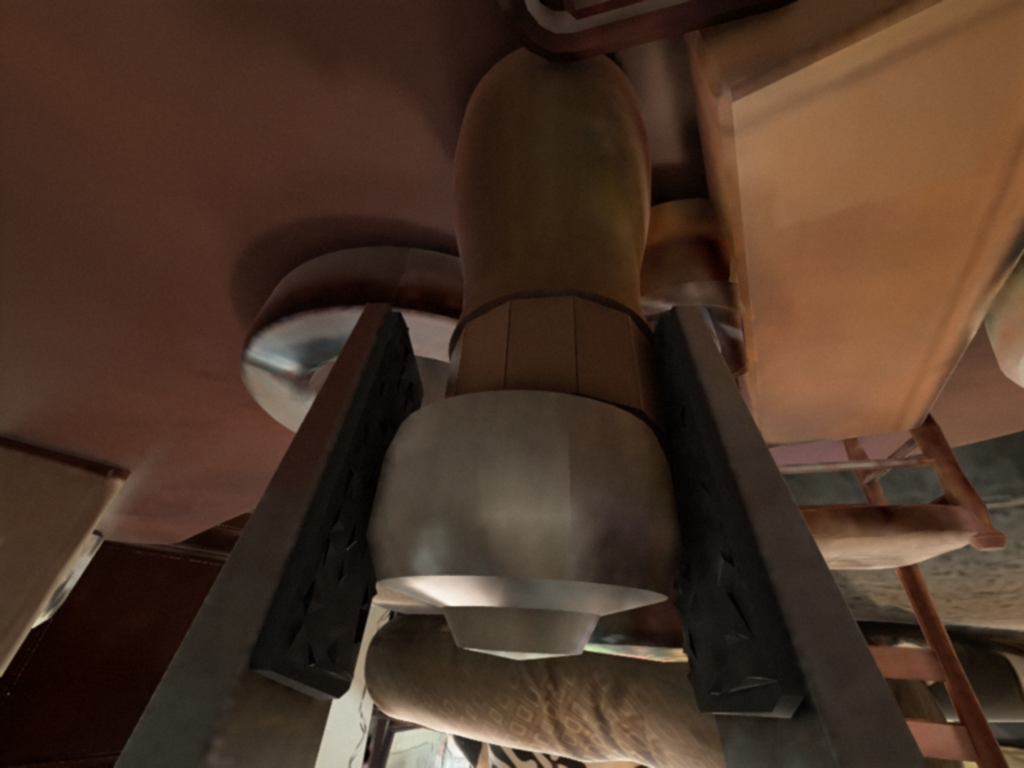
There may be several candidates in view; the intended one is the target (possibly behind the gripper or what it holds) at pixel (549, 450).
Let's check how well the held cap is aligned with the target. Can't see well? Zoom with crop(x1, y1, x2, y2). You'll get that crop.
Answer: crop(310, 328, 750, 768)
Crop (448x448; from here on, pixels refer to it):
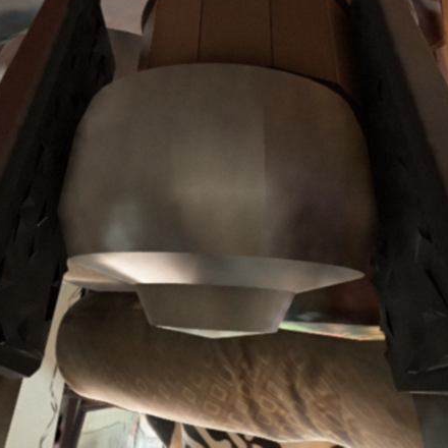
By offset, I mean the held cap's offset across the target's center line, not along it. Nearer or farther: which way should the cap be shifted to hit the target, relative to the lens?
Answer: Farther
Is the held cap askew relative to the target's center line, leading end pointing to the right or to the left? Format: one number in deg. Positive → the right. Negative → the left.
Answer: 0
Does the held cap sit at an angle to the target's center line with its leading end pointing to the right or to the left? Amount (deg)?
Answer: 0°
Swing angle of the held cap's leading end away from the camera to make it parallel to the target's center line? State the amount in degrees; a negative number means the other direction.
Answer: 1
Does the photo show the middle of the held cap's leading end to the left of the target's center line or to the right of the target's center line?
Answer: left
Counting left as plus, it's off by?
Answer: 3.9 mm
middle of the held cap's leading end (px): [219, 129]
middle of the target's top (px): [243, 124]
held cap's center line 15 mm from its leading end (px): [215, 231]
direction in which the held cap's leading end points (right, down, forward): [0.05, -0.85, 0.53]
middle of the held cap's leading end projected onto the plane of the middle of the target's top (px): [219, 119]
